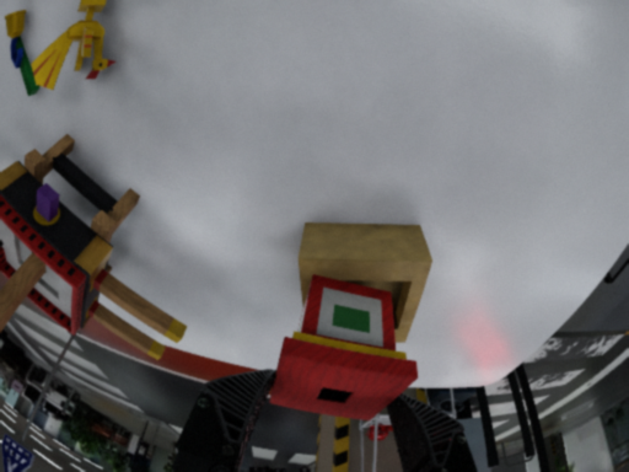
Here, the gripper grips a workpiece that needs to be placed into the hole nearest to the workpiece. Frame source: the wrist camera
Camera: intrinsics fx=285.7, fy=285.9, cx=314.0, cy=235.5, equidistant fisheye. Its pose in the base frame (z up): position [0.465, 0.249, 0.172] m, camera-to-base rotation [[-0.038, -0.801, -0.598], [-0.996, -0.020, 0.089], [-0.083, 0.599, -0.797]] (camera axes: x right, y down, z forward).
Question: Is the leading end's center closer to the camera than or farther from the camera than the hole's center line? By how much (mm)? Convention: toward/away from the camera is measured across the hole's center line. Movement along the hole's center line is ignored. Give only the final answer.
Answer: 2 mm closer
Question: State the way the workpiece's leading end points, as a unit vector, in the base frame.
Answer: [-0.04, -0.04, -1.00]
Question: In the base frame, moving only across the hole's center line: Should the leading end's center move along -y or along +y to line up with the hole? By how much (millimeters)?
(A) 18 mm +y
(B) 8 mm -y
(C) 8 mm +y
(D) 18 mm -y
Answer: D
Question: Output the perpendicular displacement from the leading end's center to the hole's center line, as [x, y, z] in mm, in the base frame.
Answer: [-1.1, -18.0, 0.0]
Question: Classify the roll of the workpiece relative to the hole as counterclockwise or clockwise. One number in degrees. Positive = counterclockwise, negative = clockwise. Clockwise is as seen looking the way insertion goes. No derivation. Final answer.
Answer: -14
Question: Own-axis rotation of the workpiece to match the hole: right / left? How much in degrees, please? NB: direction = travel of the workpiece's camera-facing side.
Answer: 14° left
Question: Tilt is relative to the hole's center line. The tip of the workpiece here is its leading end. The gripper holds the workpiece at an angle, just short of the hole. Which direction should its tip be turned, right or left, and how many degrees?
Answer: Left, 2 degrees
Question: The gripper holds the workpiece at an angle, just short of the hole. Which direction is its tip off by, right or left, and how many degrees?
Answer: Right, 2 degrees
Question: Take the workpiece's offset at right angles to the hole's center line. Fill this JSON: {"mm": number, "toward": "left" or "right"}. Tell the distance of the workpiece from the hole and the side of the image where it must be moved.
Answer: {"mm": 18, "toward": "right"}
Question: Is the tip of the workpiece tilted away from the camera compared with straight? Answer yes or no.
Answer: yes
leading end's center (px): x=342, y=308
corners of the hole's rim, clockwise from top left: x=328, y=279, x=411, y=281, x=397, y=329, x=328, y=328
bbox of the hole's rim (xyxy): [328, 279, 411, 329]
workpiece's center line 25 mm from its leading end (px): x=339, y=336
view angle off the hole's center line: 51°
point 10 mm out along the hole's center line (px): x=367, y=318
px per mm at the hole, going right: 1.4
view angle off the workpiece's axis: 49°
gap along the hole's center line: 2 mm
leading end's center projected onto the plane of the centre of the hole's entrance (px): x=342, y=306
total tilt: 3°
